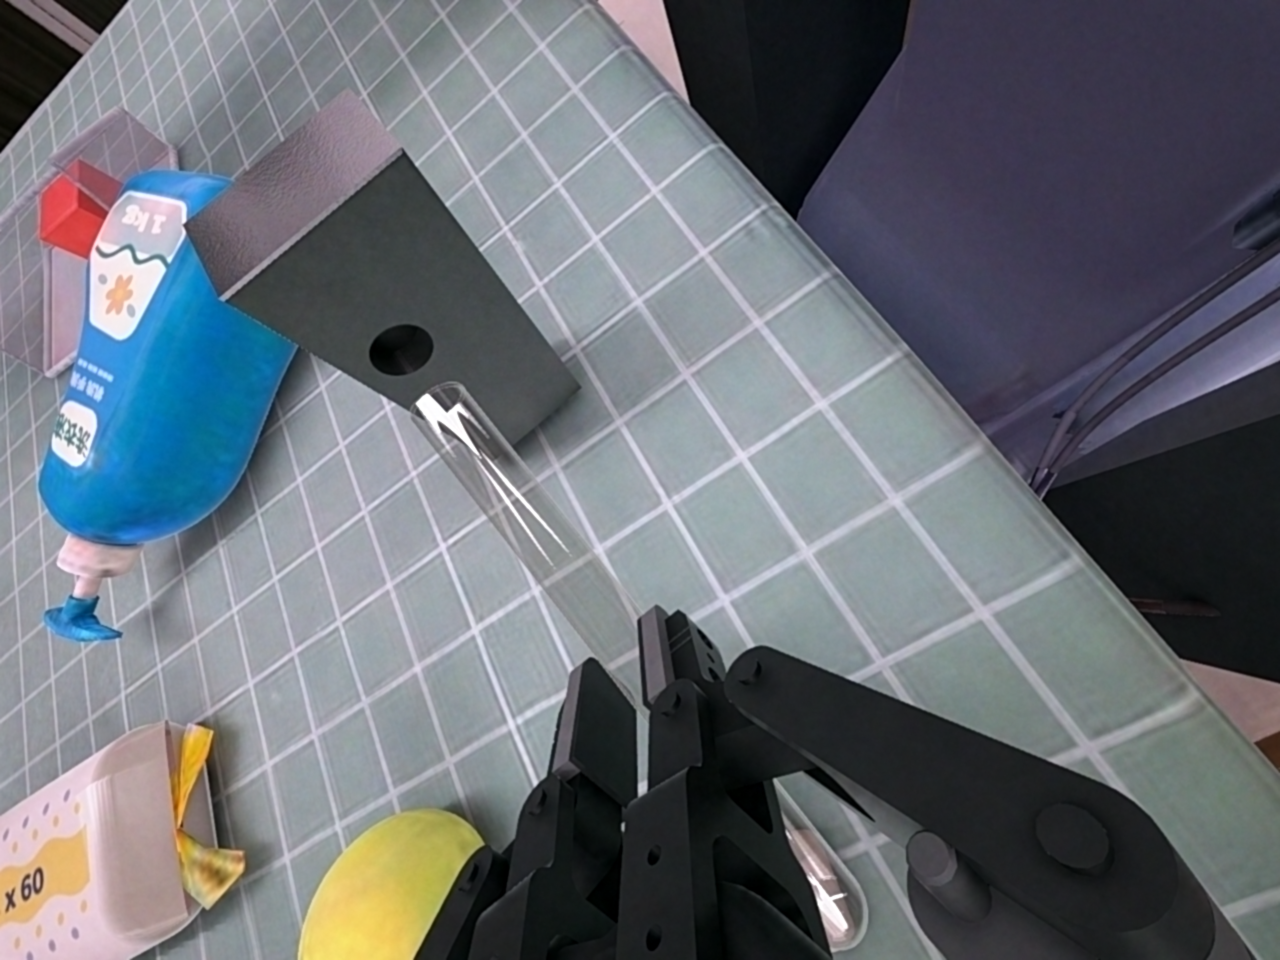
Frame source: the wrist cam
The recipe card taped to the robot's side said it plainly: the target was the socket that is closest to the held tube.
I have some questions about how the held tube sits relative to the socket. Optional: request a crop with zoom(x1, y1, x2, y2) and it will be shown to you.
zoom(270, 200, 630, 560)
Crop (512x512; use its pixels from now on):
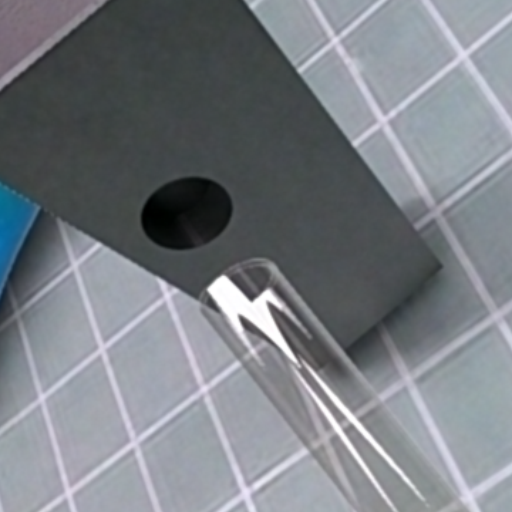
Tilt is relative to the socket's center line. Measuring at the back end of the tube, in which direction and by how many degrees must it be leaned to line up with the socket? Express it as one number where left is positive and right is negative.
+4°
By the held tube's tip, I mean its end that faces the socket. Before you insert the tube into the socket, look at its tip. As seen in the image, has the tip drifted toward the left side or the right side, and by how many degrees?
The left side, 4 degrees
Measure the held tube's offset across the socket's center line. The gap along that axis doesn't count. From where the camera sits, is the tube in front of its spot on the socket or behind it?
behind
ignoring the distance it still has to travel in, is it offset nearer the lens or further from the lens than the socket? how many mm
further from the lens, 3.5 mm
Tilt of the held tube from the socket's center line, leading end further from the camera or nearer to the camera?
Nearer
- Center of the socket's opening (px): [188, 214]
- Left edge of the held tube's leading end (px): [199, 312]
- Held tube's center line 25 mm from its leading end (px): [304, 372]
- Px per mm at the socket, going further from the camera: 3.5
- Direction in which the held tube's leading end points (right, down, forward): [-0.63, -0.77, 0.10]
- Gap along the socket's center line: 0.0225 m
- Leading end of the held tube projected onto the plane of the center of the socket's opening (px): [195, 225]
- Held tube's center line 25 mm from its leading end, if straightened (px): [290, 365]
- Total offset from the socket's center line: 0.0035 m
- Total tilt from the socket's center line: 15°
